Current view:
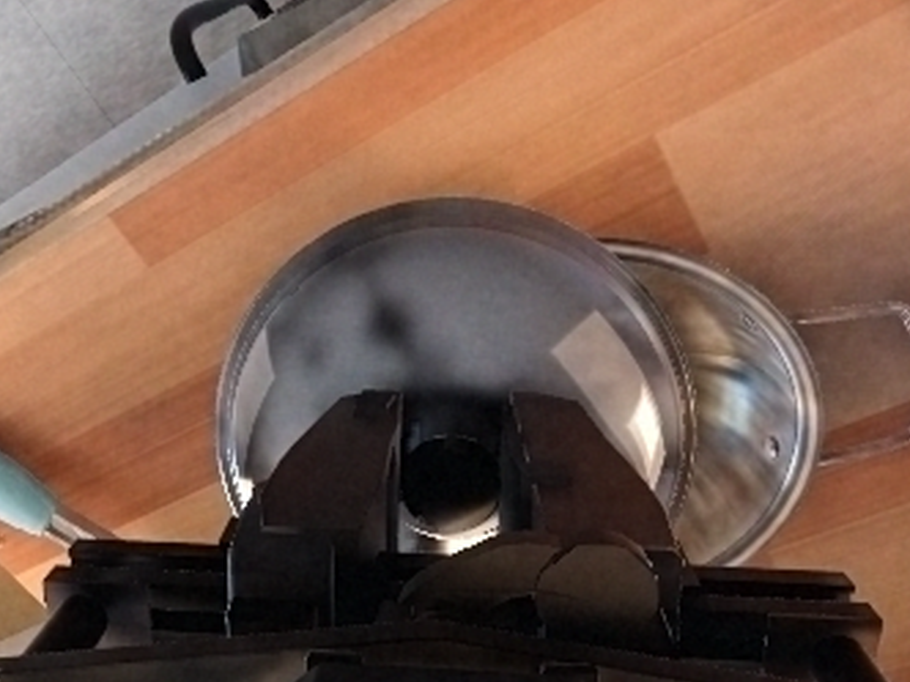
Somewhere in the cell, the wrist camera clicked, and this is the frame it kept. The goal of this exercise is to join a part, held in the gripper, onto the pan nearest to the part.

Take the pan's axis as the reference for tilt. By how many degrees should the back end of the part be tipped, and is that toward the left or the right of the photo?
3°, toward the left.

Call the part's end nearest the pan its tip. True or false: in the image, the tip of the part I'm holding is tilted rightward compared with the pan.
False

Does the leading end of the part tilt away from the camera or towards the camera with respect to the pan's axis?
away

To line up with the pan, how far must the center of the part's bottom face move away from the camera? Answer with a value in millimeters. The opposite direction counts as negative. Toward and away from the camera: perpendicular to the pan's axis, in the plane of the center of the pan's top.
16.3

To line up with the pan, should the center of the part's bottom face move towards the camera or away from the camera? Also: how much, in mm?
away, 16.3 mm

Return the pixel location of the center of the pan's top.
(579, 452)

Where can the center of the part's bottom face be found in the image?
(451, 435)

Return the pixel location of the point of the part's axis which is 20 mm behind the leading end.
(450, 476)

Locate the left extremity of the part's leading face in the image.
(220, 454)

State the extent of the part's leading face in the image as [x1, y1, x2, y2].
[217, 197, 694, 649]

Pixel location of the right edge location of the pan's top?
(826, 438)

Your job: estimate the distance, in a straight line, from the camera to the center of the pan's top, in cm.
17.9 cm

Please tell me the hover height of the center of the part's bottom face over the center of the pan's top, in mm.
13.7 mm

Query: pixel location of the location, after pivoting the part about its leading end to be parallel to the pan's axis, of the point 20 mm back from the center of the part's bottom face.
(448, 506)

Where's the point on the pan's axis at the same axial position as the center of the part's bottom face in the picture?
(588, 495)

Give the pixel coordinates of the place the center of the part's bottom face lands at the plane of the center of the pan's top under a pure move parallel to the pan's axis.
(452, 396)
